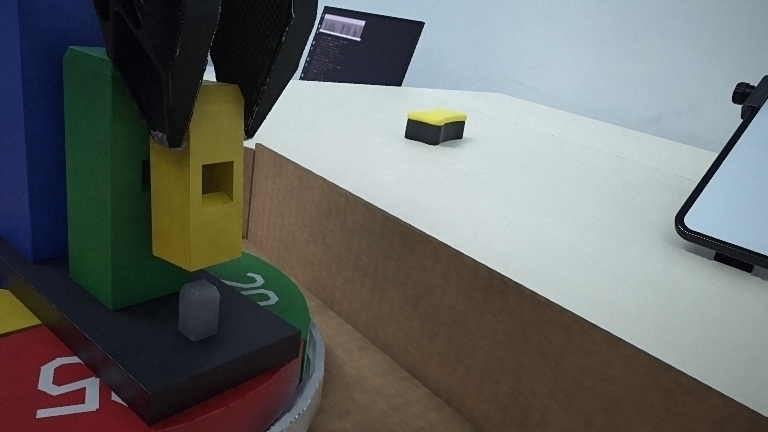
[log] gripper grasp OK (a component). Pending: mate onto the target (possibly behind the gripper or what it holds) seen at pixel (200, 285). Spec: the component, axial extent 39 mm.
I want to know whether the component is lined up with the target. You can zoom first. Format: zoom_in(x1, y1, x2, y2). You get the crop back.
zoom_in(100, 120, 320, 340)
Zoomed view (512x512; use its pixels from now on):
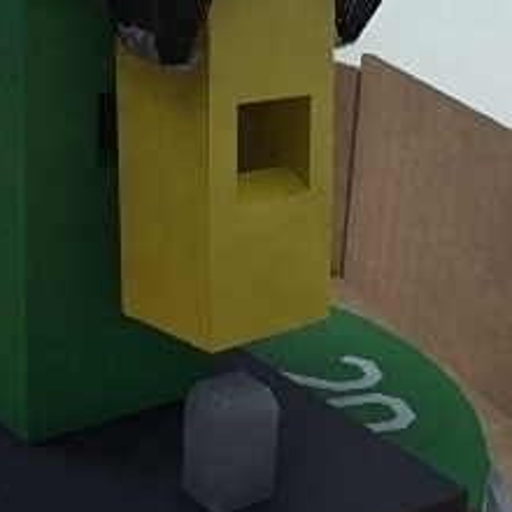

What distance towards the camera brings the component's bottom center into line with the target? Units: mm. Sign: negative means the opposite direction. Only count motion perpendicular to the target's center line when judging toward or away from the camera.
3.1

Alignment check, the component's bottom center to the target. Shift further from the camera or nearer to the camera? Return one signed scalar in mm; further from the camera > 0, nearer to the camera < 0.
-3.1

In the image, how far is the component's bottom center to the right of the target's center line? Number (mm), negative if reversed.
-0.8

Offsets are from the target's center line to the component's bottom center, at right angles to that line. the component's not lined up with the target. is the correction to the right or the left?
to the right

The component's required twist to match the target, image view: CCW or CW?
CW

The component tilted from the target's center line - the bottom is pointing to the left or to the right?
Right

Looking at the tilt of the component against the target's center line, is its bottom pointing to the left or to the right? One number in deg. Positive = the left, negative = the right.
-3

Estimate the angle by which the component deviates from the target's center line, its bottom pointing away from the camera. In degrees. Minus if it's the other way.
-4

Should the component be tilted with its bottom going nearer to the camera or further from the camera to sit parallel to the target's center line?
Further

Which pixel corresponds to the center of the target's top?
(233, 384)

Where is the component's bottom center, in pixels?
(227, 316)

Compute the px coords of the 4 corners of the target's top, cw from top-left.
(189, 380), (241, 365), (276, 387), (224, 403)

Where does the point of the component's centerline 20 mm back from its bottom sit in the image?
(226, 116)

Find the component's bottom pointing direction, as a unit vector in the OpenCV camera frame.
[-0.08, 0.96, 0.28]

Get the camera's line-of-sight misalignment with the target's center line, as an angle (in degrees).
63

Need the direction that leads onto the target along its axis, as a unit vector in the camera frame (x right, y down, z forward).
[-0.14, 0.94, 0.32]

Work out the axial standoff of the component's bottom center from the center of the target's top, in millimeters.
5.7

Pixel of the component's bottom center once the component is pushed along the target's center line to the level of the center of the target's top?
(224, 369)

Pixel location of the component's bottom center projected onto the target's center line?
(235, 330)
